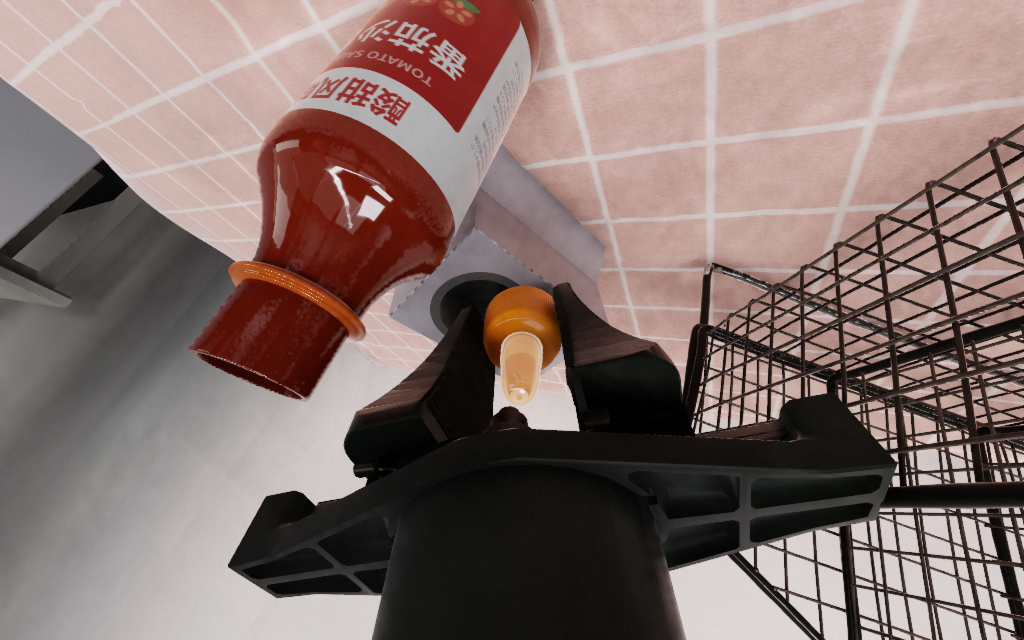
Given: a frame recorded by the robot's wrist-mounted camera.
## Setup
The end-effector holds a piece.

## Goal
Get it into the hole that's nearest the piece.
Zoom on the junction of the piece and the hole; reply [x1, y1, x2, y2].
[370, 270, 640, 540]
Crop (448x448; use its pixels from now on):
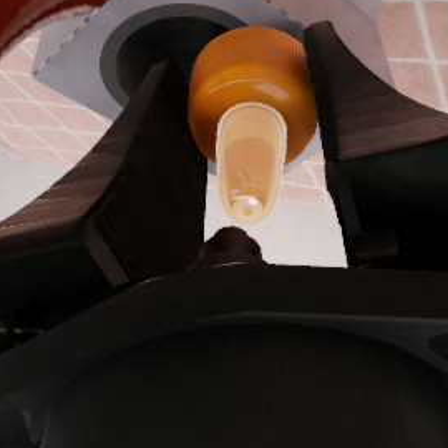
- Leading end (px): [254, 83]
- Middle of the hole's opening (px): [184, 70]
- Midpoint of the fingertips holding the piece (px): [251, 81]
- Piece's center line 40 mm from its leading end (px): [253, 182]
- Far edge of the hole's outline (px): [188, 117]
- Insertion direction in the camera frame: [-0.04, -0.69, 0.72]
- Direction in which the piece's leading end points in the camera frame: [0.03, -0.50, 0.87]
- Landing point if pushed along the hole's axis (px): [252, 59]

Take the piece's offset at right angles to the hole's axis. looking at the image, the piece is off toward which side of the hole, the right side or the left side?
the right side

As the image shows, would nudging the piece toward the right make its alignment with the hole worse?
Yes

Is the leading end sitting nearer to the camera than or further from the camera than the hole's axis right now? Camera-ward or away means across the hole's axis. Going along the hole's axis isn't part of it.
Nearer

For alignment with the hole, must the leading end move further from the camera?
Yes

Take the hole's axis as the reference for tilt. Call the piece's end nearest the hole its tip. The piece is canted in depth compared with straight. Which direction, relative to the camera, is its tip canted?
Away from the camera

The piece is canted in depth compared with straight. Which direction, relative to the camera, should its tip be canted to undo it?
Toward the camera

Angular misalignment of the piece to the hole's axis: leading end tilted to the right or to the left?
Right
